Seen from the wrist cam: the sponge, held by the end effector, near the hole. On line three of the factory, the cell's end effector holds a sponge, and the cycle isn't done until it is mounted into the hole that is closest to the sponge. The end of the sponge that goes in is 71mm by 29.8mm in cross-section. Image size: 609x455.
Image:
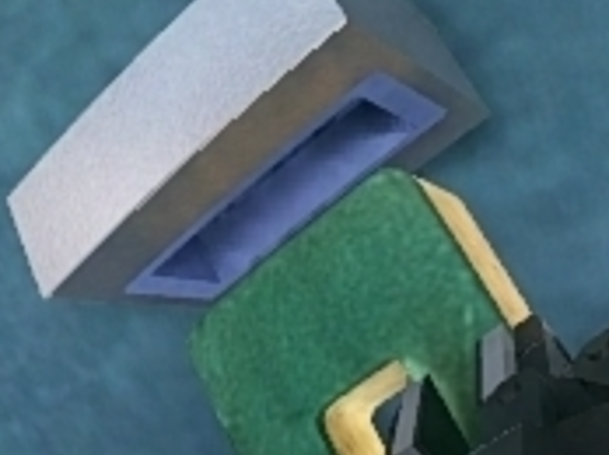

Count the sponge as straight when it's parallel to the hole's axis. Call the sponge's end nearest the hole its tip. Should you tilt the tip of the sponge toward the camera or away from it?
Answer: toward
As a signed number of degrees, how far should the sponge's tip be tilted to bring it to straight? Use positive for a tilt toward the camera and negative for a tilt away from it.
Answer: +2.8°
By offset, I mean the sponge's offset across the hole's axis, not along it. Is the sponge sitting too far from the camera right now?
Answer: No
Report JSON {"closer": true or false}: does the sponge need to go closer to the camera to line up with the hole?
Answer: {"closer": false}
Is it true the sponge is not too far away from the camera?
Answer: Yes
